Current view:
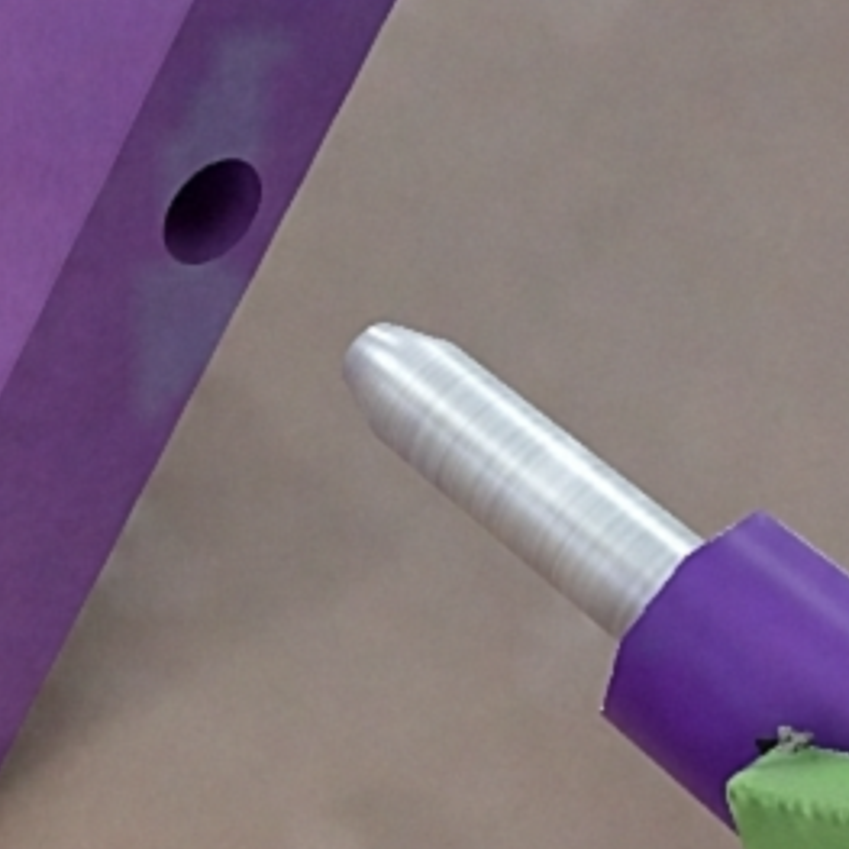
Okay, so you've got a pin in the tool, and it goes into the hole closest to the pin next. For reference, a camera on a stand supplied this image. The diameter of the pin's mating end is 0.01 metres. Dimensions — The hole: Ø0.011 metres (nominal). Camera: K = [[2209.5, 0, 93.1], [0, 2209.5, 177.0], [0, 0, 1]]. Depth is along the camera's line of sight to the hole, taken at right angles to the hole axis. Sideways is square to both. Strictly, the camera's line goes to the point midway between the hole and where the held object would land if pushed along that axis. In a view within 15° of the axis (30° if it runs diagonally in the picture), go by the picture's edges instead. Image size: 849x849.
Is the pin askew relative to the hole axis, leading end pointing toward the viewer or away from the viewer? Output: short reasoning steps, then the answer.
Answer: Leading end at (366, 351)
30 mm back along its center line: (632, 568)
If it were straight, that would be at (620, 562)
The difference has a component of 13.9 px away from the viewer
At about 6.2 px/mm, that's 13.9 / 6.2 = 2.2 mm
Its back end leans asin(2.2 / 30) = 4° that way, so its leading end points toward the viewer
=> toward
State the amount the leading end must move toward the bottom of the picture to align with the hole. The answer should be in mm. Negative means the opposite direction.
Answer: -0.8
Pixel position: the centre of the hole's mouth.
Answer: (212, 212)
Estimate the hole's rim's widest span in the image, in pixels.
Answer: 121 px
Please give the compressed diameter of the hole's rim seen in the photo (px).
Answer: 78 px
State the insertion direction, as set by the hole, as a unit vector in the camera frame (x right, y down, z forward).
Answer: [-0.55, -0.47, 0.69]
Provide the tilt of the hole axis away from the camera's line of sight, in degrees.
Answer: 50 deg
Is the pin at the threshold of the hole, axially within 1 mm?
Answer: no
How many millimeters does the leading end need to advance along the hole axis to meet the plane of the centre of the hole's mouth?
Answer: 21.4 mm
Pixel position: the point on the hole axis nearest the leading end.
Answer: (363, 336)
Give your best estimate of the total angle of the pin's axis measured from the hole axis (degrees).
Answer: 4 deg
